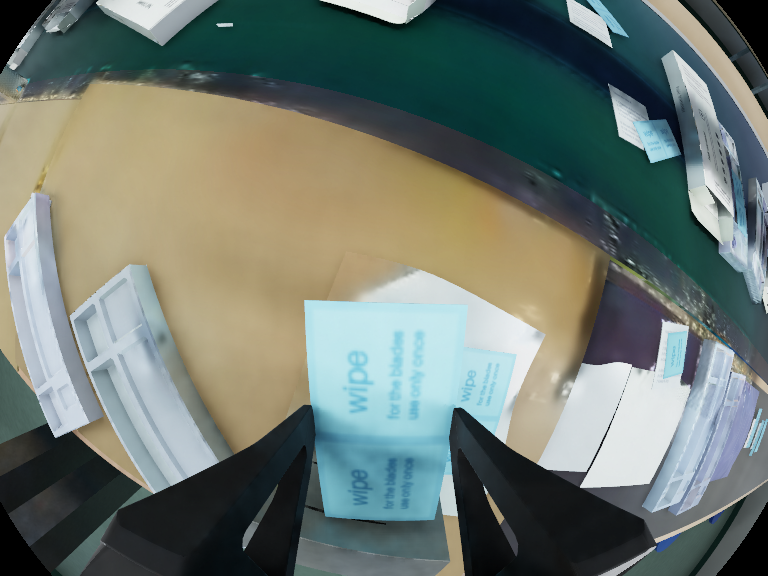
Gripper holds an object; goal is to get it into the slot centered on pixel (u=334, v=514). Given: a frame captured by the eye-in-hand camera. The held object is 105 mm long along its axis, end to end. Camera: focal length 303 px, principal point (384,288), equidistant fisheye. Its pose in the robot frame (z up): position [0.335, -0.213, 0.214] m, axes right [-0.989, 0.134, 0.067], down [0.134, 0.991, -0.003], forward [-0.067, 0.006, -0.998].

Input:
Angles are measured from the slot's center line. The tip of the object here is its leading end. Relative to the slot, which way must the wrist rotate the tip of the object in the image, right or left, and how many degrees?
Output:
Left, 15.5 degrees
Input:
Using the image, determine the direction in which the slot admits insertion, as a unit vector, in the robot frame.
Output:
[0.41, 0.89, -0.22]
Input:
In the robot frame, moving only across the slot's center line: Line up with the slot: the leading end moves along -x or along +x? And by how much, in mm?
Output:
+x, 18.3 mm
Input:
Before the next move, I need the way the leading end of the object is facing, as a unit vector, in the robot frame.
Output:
[0.14, 0.97, -0.19]
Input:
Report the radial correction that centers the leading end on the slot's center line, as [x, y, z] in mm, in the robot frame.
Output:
[18.3, -9.2, -3.2]
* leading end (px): (379,520)
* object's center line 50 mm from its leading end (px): (381,445)
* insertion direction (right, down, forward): [-0.30, 0.93, 0.19]
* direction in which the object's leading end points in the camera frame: [-0.03, 0.98, 0.19]
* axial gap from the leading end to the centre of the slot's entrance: 7.5 mm
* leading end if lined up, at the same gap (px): (337,506)
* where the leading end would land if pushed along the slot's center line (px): (375,527)
